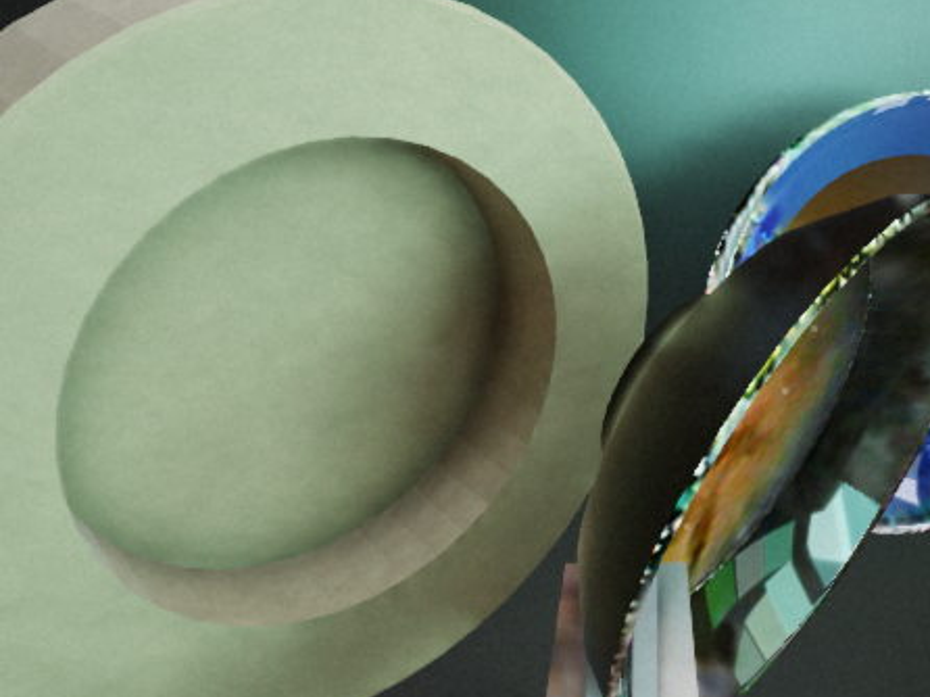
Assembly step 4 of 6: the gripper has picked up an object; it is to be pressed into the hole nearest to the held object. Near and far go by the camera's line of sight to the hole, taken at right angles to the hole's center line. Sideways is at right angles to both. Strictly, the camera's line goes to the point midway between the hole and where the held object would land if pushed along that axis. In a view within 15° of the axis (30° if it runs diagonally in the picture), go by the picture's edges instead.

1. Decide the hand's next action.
Tilt the object's back end 17° closer to the camera, pivoting on its leading end. Move the object 26.8 mm down in the image and 26.7 mm closer to the camera. Then push it straight in.
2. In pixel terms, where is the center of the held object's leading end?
(668,382)
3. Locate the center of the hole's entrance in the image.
(344,392)
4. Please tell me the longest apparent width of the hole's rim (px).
547 px
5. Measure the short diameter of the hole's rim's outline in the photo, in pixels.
435 px
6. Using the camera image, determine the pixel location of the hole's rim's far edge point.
(504,484)
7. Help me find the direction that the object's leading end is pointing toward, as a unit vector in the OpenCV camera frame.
[-0.76, -0.46, 0.45]
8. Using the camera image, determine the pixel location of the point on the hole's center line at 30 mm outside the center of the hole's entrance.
(458,489)
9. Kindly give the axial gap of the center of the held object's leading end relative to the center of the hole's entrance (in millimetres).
25.1 mm
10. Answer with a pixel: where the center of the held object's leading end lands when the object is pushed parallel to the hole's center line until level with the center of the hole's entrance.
(565,322)
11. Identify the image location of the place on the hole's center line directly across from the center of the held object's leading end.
(437,471)
